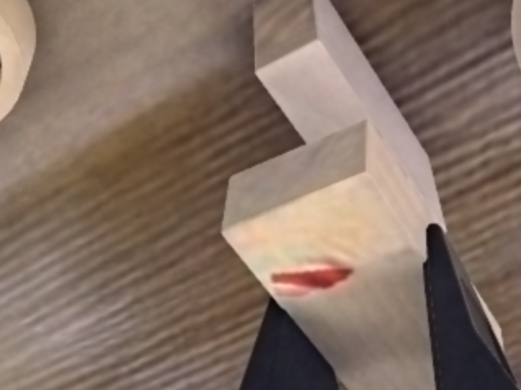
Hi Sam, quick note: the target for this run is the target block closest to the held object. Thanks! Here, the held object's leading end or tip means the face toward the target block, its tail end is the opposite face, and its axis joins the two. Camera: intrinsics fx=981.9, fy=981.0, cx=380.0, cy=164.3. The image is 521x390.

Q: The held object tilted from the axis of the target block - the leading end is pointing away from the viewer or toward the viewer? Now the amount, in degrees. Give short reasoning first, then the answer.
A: Leading end at [372, 256]
10 mm back along its center line: [371, 294]
If it were straight, that would be at [377, 293]
The difference has a component of 0.9 px away from the viewer
At about 3.82 px/mm, that's 0.9 / 3.82 = 0.2 mm
Its tail end leans asin(0.2 / 10) = 1° that way, so its leading end points toward the viewer
Answer: 1° toward
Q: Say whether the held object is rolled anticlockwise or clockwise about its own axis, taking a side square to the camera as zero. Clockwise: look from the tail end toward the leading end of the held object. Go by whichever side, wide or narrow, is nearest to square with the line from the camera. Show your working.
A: Across its leading end, its midline runs from [306, 279] to [441, 232]
Square to the camera, that would run from [296, 254] to [447, 257]
So it's rolled about 27° anticlockwise
Answer: anticlockwise
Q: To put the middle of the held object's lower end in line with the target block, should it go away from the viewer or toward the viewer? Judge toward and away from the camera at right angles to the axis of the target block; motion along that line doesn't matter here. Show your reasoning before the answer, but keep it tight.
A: Leading end at [372, 256], target block at [358, 159]
Gap along the axis ≈ 28.0 mm
Pushed straight on, it lands at [359, 166]
Its miss has a component of 6.6 px away from the viewer
Scale that way ≈ 3.68 px/mm
Offset = 6.6 / 3.68 = 1.8 mm
Answer: toward
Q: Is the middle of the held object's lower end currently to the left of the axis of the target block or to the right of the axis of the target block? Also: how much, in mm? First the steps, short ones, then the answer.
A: Leading end at [372, 256], target block at [358, 159]
Gap along the axis ≈ 28.0 mm
Pushed straight on, it lands at [359, 166]
Its miss has a component of 0.4 px to the right
Scale that way ≈ 4.68 px/mm
Offset = 0.4 / 4.68 = 0.1 mm
Answer: 0.1 mm right
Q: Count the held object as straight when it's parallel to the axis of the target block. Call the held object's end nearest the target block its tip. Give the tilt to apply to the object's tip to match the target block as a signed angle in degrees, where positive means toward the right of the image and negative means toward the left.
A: -6°
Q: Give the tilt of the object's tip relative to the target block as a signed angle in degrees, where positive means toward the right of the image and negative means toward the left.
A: +6°
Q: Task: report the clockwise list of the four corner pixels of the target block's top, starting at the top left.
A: [252, 73], [321, 38], [449, 234], [389, 261]
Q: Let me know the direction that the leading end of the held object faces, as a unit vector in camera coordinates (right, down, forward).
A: [0.00, -0.64, 0.77]
